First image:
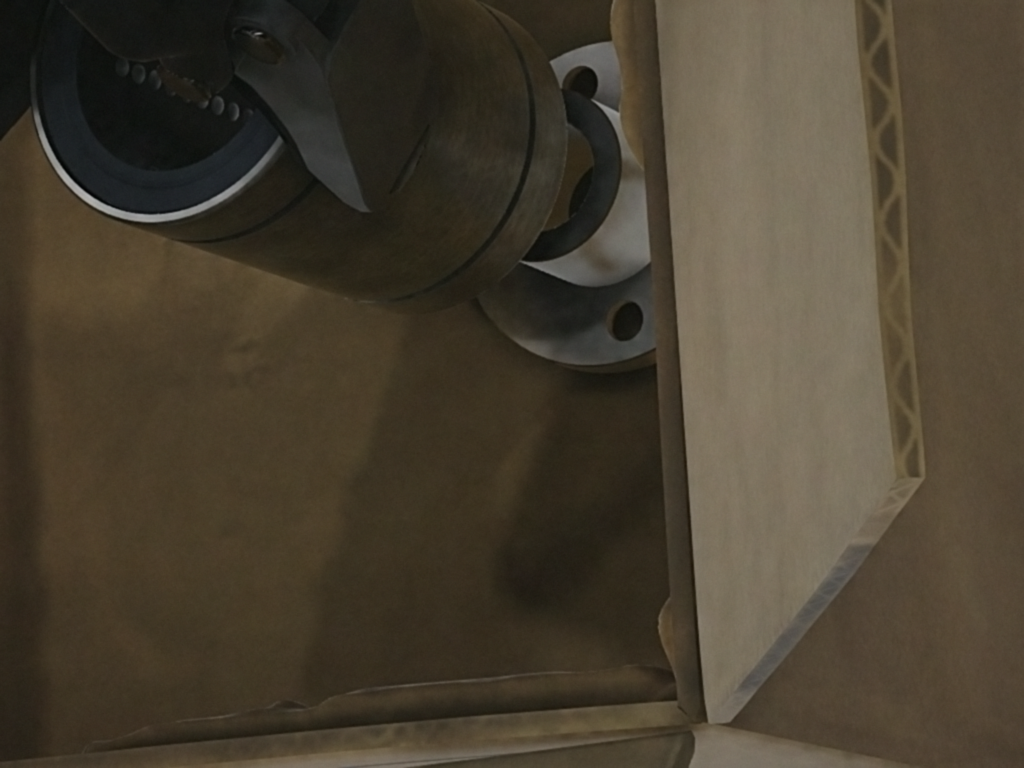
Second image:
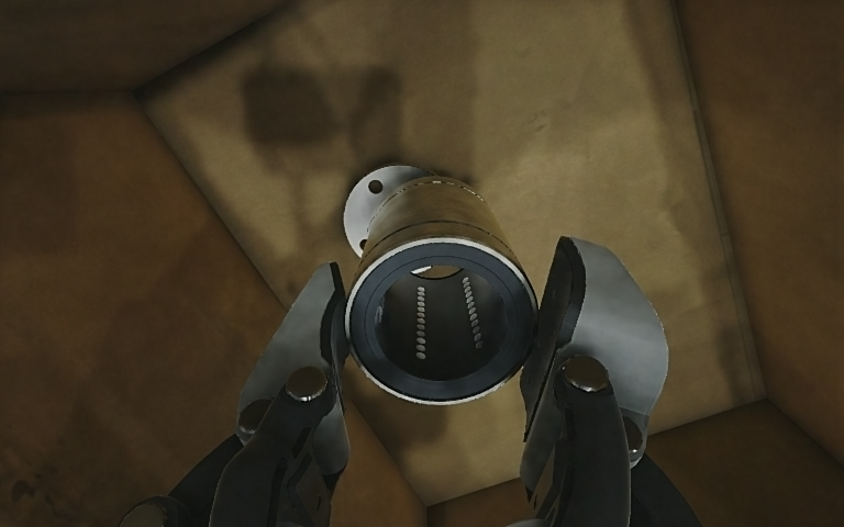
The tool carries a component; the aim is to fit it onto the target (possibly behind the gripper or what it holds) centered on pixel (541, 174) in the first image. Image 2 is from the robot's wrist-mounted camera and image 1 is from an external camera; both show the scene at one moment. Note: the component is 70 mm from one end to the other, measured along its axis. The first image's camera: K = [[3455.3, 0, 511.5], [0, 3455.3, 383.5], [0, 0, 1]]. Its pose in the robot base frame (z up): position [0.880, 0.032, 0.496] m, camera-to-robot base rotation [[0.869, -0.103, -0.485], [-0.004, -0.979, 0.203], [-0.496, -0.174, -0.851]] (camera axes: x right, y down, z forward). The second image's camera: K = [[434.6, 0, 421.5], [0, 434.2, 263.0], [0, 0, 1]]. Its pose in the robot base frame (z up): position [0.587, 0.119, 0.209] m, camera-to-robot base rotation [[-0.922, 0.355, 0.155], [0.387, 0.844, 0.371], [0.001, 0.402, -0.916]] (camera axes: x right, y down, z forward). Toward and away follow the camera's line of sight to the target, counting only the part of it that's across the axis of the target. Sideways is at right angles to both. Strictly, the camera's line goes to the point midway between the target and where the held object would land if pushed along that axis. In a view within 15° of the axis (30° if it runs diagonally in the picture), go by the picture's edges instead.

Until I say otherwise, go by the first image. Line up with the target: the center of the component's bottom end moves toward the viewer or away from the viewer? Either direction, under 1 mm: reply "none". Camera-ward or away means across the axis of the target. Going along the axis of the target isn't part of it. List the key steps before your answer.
The first image: leading end at [428, 156], target at [541, 174]
The second image: leading end at [434, 238], target at [399, 237]
Let g be the gap along the axis, d the offset away from the first image's camera, and s the offset downward in the first image
s ≈ 4.9 mm
In the first image it looks 17.5 mm out along the axis: 0.54 g + 0.84 d - 0.01 s = 17.5
In the second image it looks 14.1 mm across the axis (right is positive): 1.0 d - 0.04 s = 14.1
Solving: g = 10.3 mm, d = 14.3 mm
=> toward
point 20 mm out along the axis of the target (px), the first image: [478, 145]
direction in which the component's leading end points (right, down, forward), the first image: [0.50, 0.16, 0.85]
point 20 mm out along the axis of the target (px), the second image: [397, 254]
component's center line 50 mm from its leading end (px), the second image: [438, 293]
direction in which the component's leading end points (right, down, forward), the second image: [0.00, -0.39, 0.92]
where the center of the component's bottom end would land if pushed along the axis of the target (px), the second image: [433, 229]
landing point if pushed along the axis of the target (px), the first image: [460, 171]
